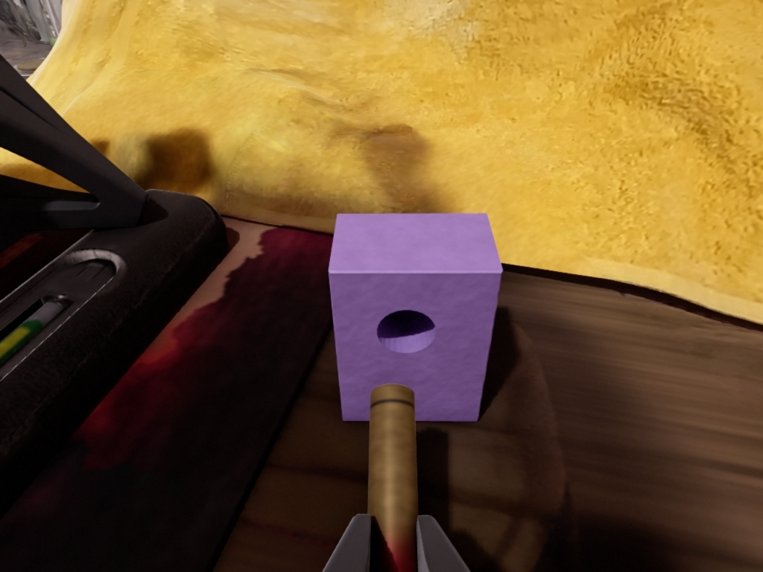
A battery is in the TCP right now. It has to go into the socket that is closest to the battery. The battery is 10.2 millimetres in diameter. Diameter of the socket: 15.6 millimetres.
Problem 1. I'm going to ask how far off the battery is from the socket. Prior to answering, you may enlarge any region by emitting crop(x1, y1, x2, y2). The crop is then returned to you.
crop(230, 130, 620, 520)
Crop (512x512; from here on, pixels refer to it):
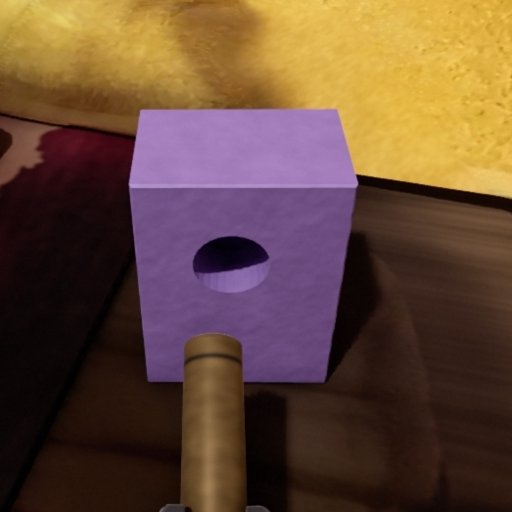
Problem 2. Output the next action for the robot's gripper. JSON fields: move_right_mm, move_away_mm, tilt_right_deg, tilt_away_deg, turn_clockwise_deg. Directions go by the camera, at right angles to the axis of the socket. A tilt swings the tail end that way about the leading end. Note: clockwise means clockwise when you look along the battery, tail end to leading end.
{"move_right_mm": 3.7, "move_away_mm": 1.1, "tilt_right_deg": 0, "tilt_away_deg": -15, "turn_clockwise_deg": 0}
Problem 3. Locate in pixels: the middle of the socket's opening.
(231, 265)
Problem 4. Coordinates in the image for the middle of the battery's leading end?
(213, 338)
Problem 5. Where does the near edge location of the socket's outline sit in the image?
(231, 236)
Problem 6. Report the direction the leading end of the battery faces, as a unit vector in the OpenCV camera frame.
[0.01, -0.81, 0.59]
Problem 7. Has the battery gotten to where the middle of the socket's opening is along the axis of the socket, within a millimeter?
No
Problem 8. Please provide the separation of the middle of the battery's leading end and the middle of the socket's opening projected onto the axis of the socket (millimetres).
19.9
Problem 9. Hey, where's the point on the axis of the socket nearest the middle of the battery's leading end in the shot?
(233, 342)
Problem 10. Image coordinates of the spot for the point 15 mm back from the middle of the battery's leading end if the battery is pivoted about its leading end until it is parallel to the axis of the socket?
(213, 410)
